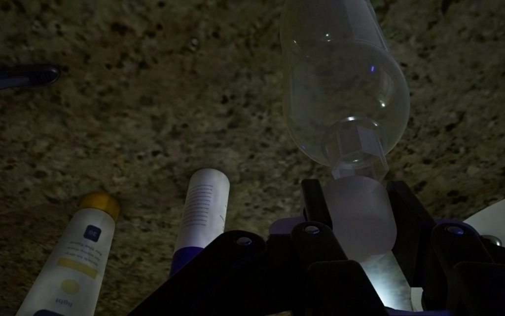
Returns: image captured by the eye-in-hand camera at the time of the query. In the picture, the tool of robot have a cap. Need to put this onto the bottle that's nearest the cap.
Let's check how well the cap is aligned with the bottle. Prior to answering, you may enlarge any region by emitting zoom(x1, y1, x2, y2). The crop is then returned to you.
zoom(280, 150, 430, 300)
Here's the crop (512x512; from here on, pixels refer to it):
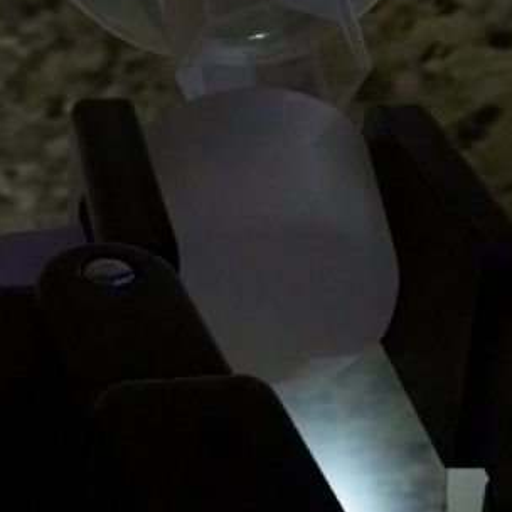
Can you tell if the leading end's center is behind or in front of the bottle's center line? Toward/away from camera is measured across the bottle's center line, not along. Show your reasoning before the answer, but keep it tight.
Leading end at (242, 180), bottle at (273, 72)
Gap along the axis ≈ 15.0 mm
Pushed straight on, it lands at (224, 90)
Its miss has a component of 8.5 px away from the viewer
Scale that way ≈ 6.31 px/mm
Offset = 8.5 / 6.31 = 1.3 mm
Final answer: Behind
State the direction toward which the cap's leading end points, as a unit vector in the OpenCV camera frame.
[0.04, -0.62, 0.78]
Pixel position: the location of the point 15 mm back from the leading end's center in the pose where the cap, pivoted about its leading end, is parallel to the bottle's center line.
(263, 283)
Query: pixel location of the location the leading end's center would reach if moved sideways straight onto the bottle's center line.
(295, 162)
